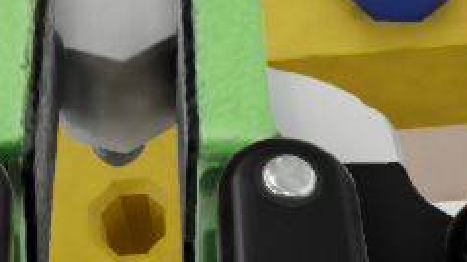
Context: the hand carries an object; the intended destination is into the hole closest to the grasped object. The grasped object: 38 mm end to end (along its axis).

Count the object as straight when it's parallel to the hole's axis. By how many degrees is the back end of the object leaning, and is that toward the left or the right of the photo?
6°, toward the right.

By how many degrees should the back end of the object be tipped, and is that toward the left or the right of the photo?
6°, toward the left.

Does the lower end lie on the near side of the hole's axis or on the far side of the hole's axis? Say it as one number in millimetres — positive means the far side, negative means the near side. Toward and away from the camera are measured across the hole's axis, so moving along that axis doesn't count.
0

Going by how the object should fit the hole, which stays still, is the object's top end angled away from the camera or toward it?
The top end is angled 8 degrees toward the camera.

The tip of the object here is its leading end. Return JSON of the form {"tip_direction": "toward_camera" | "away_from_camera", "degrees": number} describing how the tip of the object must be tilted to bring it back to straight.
{"tip_direction": "toward_camera", "degrees": 8}
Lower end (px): (118, 154)
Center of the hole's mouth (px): (131, 218)
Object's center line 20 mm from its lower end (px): (116, 75)
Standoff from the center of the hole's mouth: 16 mm
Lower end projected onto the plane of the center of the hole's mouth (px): (134, 219)
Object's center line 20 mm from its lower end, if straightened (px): (95, 59)
